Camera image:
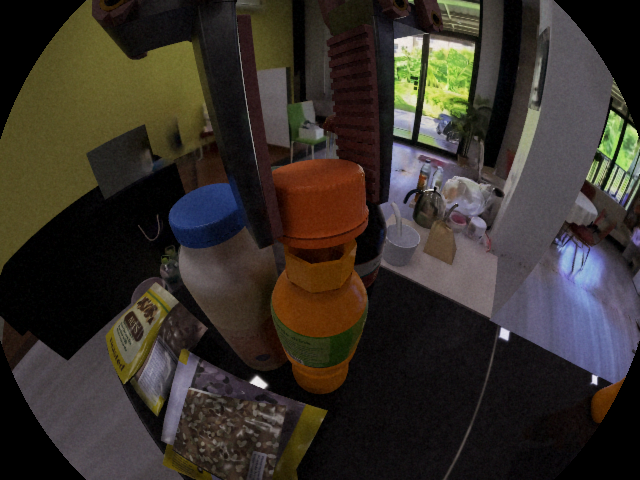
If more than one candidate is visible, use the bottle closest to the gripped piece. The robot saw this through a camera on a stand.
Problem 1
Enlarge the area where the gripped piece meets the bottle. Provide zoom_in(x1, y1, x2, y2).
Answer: zoom_in(250, 150, 390, 290)
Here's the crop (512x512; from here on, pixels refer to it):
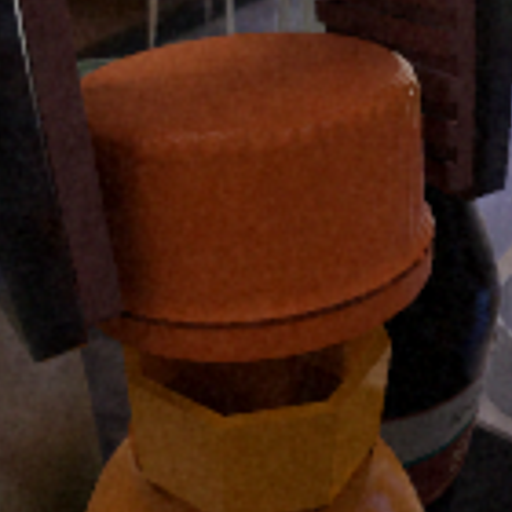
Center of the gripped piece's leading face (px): x=252, y=258
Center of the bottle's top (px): x=251, y=325
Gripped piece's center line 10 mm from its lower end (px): x=240, y=155
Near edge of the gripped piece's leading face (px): x=250, y=360
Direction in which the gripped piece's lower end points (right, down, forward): [0.10, 0.84, 0.54]
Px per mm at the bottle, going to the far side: 6.9
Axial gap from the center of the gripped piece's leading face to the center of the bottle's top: 8 mm
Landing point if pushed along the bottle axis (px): x=253, y=324
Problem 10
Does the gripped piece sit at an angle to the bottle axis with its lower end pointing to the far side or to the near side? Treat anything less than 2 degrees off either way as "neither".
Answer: Near side
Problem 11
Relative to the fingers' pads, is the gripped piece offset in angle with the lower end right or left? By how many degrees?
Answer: 0 degrees
